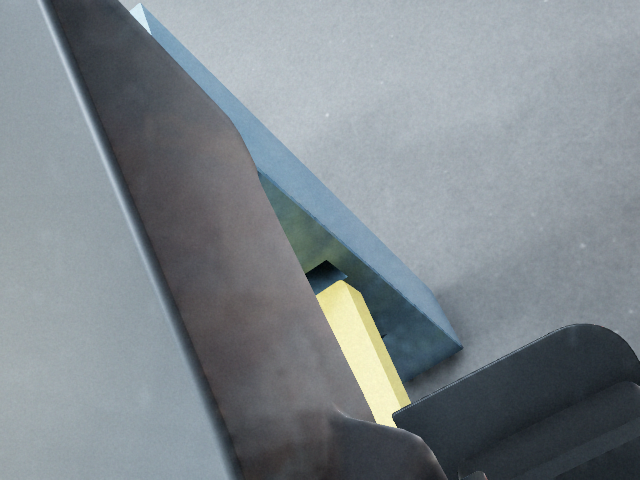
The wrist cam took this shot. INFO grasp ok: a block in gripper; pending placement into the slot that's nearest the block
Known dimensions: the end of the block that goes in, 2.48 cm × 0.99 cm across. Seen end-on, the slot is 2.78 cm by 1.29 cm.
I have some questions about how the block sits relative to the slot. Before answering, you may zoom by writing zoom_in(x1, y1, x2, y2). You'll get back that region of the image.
zoom_in(180, 200, 410, 430)
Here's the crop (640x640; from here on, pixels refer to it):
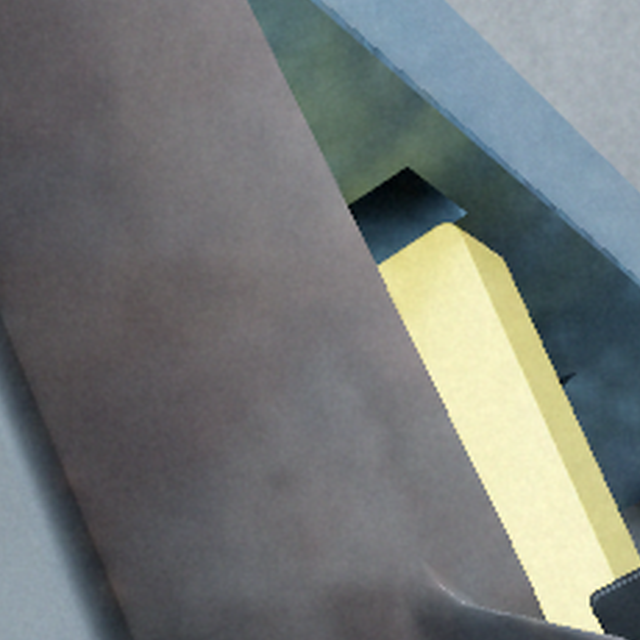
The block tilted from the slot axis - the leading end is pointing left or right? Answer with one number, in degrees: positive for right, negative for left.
0.6
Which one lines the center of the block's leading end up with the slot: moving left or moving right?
left
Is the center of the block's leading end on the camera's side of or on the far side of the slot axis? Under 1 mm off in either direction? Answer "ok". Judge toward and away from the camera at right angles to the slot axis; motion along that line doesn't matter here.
far side
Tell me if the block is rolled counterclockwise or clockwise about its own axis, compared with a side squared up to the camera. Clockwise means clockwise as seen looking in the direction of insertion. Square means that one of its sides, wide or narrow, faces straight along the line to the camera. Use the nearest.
counterclockwise
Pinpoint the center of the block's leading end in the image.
[374, 296]
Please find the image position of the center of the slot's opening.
[322, 266]
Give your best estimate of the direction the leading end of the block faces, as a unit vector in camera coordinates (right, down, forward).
[-0.34, -0.76, 0.55]
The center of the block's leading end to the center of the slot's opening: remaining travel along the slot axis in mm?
2 mm
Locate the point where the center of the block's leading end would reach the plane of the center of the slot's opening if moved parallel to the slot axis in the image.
[366, 277]
